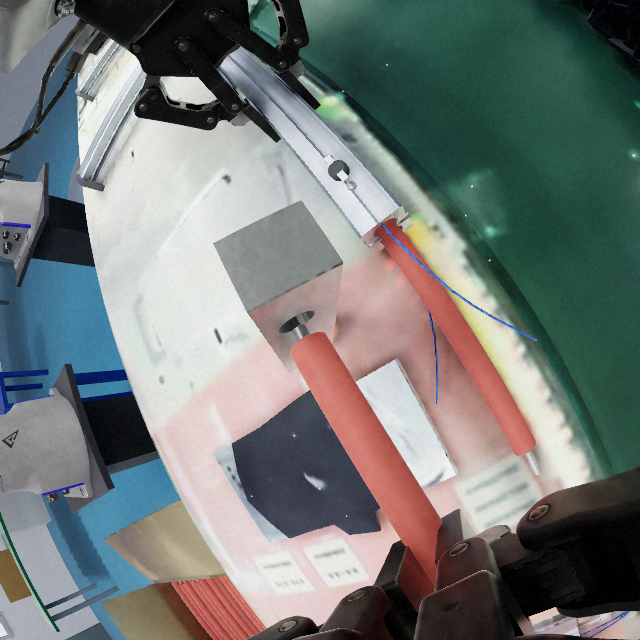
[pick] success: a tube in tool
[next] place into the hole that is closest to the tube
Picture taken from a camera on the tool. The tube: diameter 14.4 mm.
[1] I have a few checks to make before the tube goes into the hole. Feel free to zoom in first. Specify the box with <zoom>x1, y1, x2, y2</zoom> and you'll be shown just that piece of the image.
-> <zoom>210, 240, 420, 450</zoom>
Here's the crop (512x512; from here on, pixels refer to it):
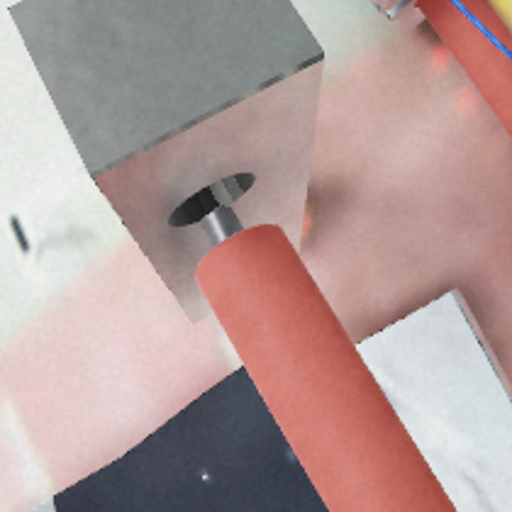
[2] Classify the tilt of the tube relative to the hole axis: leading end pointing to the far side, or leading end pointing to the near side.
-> Far side
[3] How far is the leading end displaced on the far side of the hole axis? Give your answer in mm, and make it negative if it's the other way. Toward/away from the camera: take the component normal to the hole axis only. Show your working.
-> Leading end at [215, 214], hole at [212, 200]
Gap along the axis ≈ 3.4 mm
Pushed straight in, it lands at [204, 195]
Its miss has a component of 8.4 px to the near side
Scale that way ≈ 1.91 px/mm
Offset = 8.4 / 1.91 = 4.4 mm
Answer: -4.4
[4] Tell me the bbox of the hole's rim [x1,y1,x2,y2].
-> [167, 172, 255, 226]
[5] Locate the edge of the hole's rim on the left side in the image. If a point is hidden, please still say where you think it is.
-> [168, 224]
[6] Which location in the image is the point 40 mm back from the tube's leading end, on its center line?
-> [356, 452]
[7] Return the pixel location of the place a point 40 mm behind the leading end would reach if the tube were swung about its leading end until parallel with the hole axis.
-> [353, 453]
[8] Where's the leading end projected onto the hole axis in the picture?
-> [222, 218]
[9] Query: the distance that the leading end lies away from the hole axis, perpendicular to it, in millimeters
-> 4.4 mm
